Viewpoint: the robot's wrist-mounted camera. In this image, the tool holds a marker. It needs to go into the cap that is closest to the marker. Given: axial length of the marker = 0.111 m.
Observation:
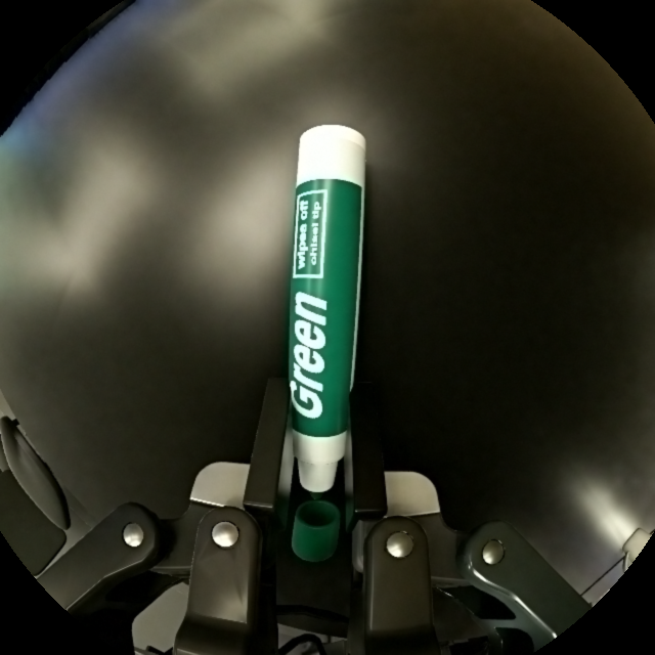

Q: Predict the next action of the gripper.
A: Shift the marker 0.7 mm right and 0.6 mm away from the camera. Then push it straight in.

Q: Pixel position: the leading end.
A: [316, 496]

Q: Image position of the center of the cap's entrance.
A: [318, 513]

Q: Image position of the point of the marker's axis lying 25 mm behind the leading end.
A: [318, 437]

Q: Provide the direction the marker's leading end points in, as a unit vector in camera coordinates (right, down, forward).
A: [-0.05, 0.99, 0.14]

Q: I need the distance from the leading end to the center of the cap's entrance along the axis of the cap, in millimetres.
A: 9.7

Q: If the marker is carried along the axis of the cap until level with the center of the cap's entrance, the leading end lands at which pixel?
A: [315, 514]
